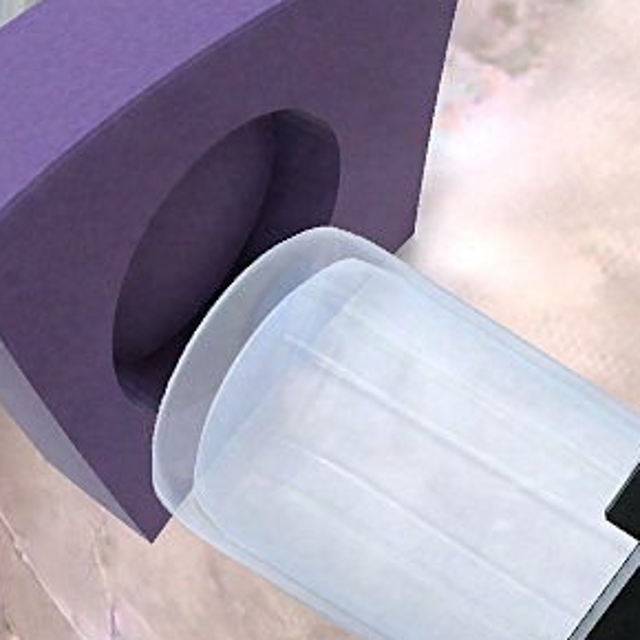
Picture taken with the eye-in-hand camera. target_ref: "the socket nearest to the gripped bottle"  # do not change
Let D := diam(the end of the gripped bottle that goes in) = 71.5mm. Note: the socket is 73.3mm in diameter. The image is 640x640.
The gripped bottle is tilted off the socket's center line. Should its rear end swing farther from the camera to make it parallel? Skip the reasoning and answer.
no

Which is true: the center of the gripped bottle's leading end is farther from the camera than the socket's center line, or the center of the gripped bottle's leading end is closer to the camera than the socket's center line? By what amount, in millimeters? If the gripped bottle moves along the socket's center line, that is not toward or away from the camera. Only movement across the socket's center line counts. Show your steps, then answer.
Leading end at [246, 363], socket at [235, 266]
Gap along the axis ≈ 13.8 mm
Pushed straight in, it lands at [201, 333]
Its miss has a component of 6.4 px farther from the camera
Scale that way ≈ 2.14 px/mm
Offset = 6.4 / 2.14 = 3.0 mm
=> farther, 3.0 mm

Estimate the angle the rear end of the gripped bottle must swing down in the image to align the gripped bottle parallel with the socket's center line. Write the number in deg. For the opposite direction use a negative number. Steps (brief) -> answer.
Leading end at [246, 363]
50 mm back along its center line: [435, 486]
If it were straight, that would be at [434, 483]
The difference has a component of 3.1 px down in the image
At about 4.86 px/mm, that's 3.1 / 4.86 = 0.6 mm
Its rear end leans asin(0.6 / 50) = 1° that way, so its leading end points up in the image
=> -1

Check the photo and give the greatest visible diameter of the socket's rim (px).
343 px

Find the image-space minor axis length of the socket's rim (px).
162 px

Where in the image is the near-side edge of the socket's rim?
[159, 205]

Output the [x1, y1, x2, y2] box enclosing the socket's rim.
[112, 109, 340, 414]

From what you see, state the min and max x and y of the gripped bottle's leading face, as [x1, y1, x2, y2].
[146, 226, 335, 494]

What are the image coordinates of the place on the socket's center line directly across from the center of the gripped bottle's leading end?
[282, 294]

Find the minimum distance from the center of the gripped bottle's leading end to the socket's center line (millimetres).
16.5 mm
